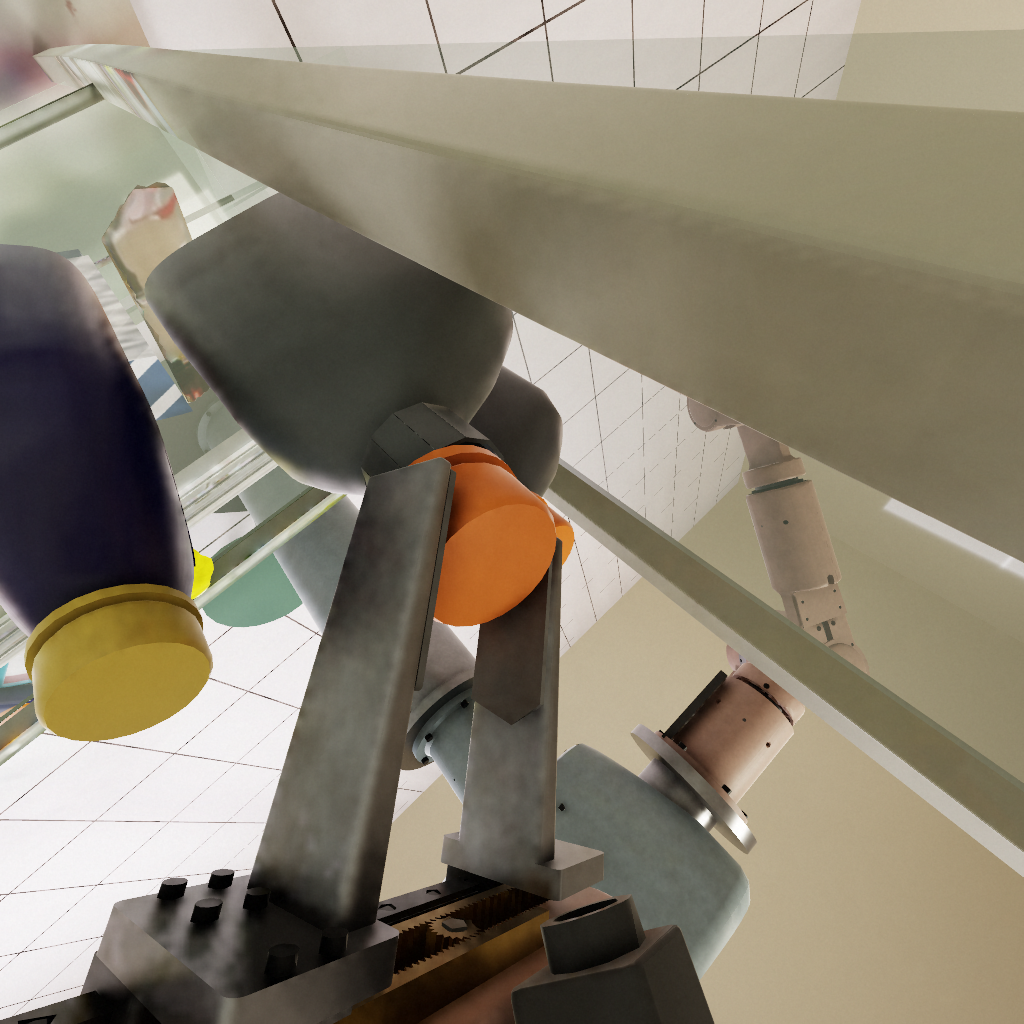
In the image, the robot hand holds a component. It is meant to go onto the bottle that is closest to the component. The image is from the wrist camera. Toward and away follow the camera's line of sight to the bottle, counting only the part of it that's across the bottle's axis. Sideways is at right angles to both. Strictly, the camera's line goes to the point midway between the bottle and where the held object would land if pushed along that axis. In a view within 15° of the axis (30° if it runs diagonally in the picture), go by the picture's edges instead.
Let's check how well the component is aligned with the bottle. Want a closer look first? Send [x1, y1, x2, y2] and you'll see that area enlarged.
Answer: [290, 370, 550, 630]
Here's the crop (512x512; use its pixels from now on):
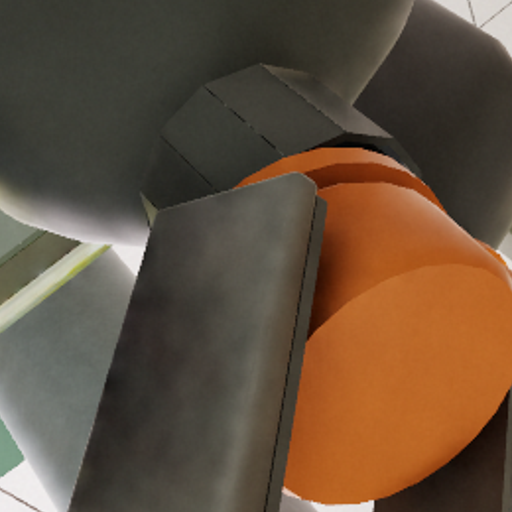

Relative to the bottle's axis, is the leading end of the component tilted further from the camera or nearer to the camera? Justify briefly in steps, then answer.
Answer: Leading end at (311, 281)
20 mm back along its center line: (374, 356)
If it were straight, that would be at (389, 357)
The difference has a component of 10.6 px nearer to the camera
At about 3.85 px/mm, that's 10.6 / 3.85 = 2.8 mm
Its rear end leans asin(2.8 / 20) = 8° that way, so its leading end points further from the camera
Answer: further

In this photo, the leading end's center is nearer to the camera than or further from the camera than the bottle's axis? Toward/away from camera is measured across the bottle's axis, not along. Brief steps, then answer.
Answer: Leading end at (311, 281), bottle at (327, 244)
Gap along the axis ≈ 5.2 mm
Pushed straight on, it lands at (293, 263)
Its miss has a component of 11.2 px nearer to the camera
Scale that way ≈ 4.1 px/mm
Offset = 11.2 / 4.1 = 2.7 mm
Answer: nearer

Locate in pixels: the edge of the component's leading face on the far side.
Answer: (383, 348)

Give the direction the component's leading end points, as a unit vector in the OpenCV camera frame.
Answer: [-0.53, -0.52, 0.67]

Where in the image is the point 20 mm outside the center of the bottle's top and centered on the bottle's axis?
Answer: (403, 314)

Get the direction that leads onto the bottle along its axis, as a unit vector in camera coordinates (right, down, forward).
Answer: [-0.63, -0.54, 0.55]

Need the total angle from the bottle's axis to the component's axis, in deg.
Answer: 9 deg
